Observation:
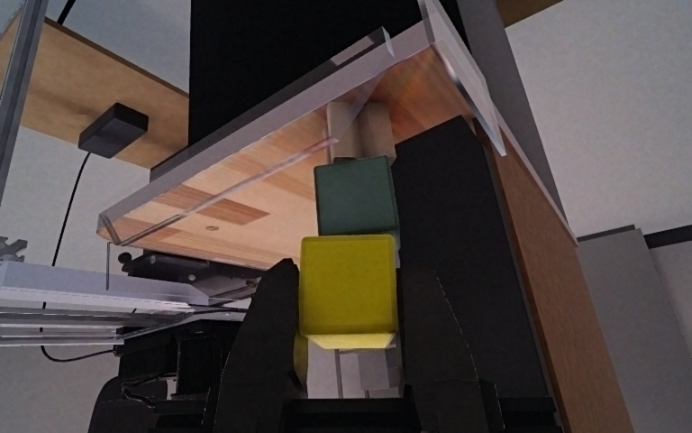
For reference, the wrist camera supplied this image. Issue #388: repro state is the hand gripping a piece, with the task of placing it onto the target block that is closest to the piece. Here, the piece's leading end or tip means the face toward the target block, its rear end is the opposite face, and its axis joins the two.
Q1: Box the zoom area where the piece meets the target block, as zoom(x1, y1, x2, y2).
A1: zoom(220, 190, 440, 410)
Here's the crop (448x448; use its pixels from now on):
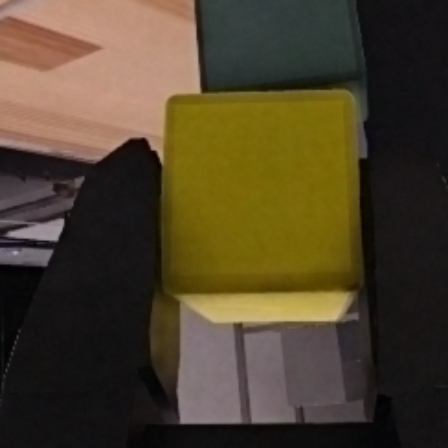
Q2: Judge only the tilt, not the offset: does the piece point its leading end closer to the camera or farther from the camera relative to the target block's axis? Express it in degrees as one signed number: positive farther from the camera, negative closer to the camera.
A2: +2
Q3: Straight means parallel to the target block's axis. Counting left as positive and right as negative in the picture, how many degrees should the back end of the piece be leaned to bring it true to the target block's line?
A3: -5°
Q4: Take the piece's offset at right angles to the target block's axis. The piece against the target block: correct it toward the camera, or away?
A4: away
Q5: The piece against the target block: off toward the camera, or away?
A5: toward the camera
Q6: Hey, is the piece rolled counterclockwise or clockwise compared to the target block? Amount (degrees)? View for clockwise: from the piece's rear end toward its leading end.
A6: 5° clockwise
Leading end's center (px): [267, 143]
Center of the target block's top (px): [291, 112]
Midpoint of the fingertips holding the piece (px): [263, 179]
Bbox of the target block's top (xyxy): [199, 76, 369, 141]
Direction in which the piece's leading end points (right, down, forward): [-0.01, -0.92, 0.38]
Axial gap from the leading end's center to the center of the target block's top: 6 mm
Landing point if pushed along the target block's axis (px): [263, 111]
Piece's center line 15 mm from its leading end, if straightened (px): [275, 225]
